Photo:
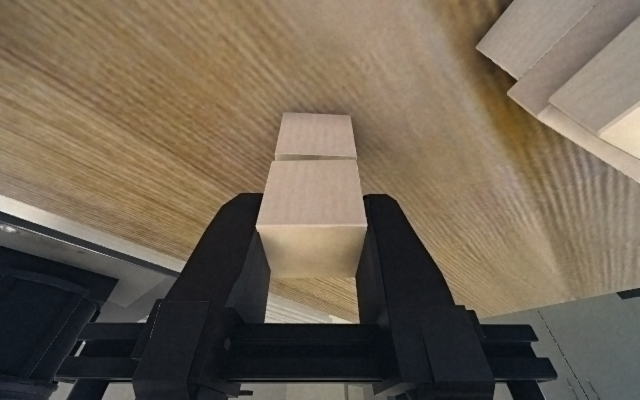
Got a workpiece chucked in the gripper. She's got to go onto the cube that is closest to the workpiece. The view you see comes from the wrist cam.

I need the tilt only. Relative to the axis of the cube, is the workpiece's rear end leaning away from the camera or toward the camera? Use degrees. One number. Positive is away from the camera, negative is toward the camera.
-1

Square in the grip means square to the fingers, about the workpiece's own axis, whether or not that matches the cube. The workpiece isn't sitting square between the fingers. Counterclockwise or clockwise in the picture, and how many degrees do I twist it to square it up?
Clockwise, 2°

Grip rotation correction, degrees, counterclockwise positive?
-2°

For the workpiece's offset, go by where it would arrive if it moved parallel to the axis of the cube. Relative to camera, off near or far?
Near

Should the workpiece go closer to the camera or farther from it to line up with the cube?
Farther

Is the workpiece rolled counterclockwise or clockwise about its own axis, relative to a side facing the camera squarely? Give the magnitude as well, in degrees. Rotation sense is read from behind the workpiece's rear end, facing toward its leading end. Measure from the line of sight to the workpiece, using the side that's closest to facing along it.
Counterclockwise, 3 degrees

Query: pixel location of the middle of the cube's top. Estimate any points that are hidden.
[315, 185]

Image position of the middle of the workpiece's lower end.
[315, 189]

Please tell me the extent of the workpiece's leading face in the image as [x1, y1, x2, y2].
[271, 158, 356, 214]

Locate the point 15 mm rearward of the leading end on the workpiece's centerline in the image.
[314, 219]

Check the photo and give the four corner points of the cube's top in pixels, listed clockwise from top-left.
[274, 153], [358, 156], [347, 210], [280, 207]

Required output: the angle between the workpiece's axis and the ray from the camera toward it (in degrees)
44 degrees

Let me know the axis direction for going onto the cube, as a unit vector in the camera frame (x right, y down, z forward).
[0.01, -0.74, 0.67]

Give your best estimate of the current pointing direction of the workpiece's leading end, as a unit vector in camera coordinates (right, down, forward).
[0.00, -0.73, 0.69]

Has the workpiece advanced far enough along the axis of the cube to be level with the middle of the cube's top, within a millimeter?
No

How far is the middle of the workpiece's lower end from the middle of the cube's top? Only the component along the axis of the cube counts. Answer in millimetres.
4.3 mm

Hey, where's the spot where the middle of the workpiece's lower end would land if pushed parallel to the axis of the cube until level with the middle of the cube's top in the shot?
[315, 181]
